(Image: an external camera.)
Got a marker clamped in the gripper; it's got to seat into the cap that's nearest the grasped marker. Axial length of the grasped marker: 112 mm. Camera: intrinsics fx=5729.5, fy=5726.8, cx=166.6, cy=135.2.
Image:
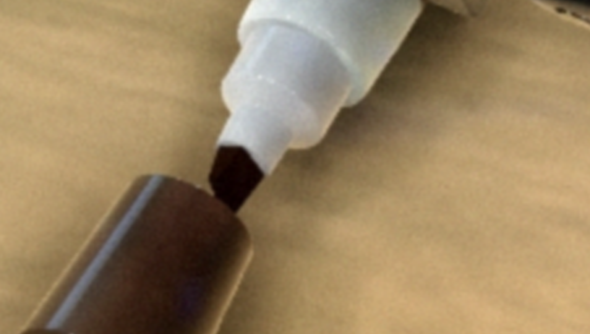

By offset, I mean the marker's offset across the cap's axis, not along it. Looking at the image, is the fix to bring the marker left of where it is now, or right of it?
The fix is to bring it left.
